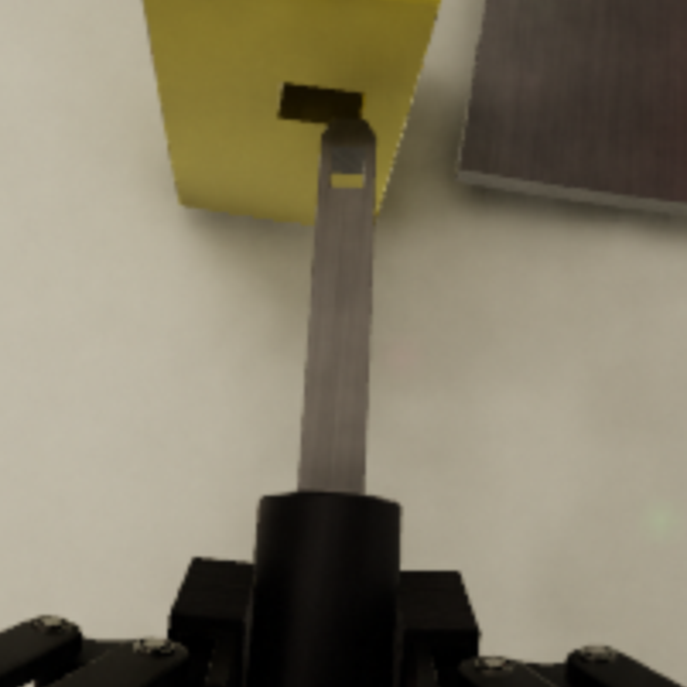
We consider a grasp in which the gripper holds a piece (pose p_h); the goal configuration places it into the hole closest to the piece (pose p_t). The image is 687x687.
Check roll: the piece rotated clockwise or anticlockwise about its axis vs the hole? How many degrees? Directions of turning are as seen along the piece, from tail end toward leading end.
Can't tell exactly from this view: probably between 18 degrees clockwise and 13 degrees anticlockwise. I'd look again from closer, or from another side.
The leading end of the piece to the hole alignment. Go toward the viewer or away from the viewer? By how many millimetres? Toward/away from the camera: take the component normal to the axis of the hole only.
6.2 mm away
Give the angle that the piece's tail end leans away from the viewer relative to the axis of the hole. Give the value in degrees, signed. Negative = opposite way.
-7
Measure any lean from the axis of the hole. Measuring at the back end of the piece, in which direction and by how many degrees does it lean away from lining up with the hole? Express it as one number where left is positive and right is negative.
-3°
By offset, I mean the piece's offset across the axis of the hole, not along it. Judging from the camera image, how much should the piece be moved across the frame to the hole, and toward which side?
4.7 mm toward the left
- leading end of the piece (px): [349, 126]
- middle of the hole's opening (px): [320, 106]
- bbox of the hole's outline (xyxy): [277, 81, 367, 129]
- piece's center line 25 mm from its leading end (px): [342, 278]
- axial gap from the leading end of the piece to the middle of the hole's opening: 5.7 mm
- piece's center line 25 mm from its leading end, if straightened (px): [329, 284]
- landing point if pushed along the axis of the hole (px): [353, 93]
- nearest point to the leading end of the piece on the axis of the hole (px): [316, 138]
